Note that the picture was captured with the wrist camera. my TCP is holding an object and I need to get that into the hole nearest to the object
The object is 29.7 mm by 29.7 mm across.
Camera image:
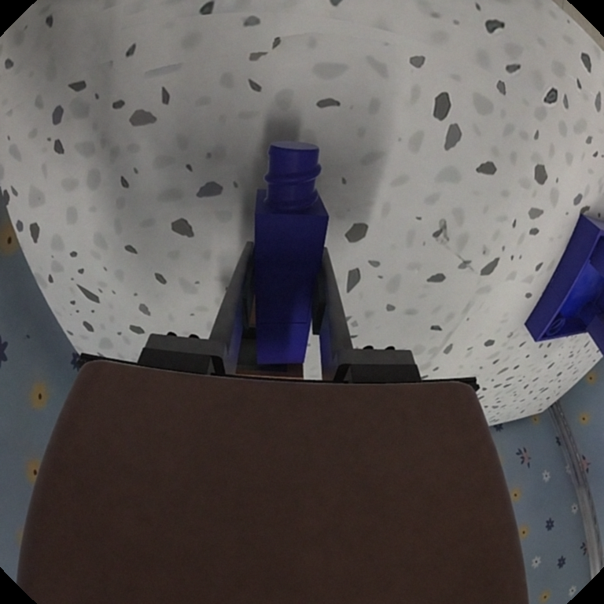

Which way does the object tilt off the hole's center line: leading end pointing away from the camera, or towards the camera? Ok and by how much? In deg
0°
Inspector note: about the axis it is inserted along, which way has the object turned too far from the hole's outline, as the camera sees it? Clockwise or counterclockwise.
counterclockwise
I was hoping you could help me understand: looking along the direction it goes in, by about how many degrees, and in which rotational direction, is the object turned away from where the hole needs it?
5° counterclockwise
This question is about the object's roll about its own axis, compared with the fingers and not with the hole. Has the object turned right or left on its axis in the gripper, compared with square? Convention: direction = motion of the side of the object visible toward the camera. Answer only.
right
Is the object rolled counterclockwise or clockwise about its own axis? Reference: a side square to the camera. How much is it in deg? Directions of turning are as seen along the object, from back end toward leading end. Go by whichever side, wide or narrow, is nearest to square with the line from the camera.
counterclockwise, 6°
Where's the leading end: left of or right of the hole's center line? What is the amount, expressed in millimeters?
right, 14 mm
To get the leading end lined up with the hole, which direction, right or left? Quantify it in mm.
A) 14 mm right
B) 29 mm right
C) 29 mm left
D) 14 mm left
D
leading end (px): [279, 345]
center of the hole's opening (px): [258, 345]
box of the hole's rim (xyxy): [230, 326, 283, 367]
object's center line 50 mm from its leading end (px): [283, 287]
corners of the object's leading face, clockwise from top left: [257, 329], [299, 328], [303, 363], [257, 364]
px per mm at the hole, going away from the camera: 1.2
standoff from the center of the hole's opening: 2 mm
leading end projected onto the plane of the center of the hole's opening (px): [279, 347]
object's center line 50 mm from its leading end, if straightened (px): [282, 287]
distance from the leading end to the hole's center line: 14 mm
